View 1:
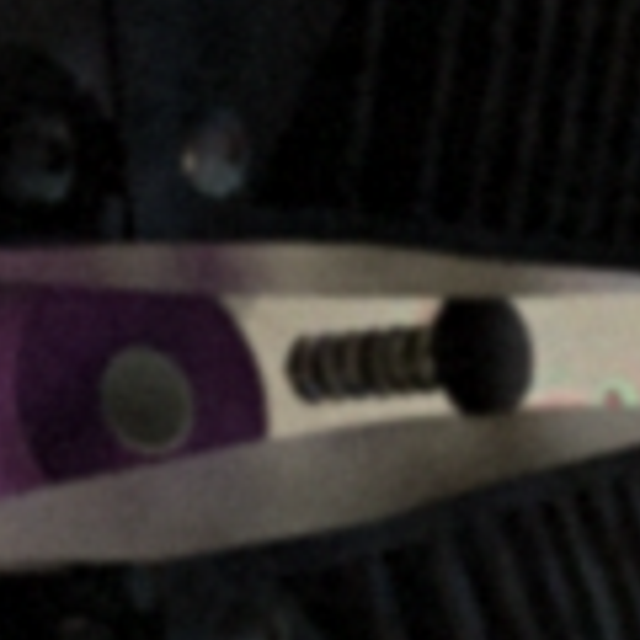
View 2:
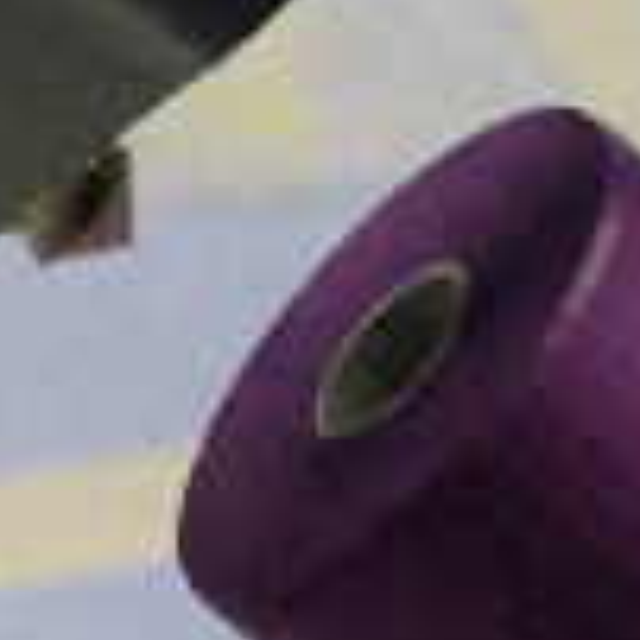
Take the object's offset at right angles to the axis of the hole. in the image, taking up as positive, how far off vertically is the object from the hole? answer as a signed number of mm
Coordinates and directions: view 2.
-3 mm

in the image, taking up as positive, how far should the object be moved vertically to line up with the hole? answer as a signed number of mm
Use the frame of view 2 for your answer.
+3 mm

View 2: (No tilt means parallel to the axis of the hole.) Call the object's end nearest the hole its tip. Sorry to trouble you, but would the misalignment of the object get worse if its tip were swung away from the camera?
No

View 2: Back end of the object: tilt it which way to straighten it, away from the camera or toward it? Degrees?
Toward the camera, 7°

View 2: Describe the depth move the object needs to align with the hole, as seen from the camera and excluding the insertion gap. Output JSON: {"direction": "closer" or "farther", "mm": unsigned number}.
{"direction": "closer", "mm": 1}
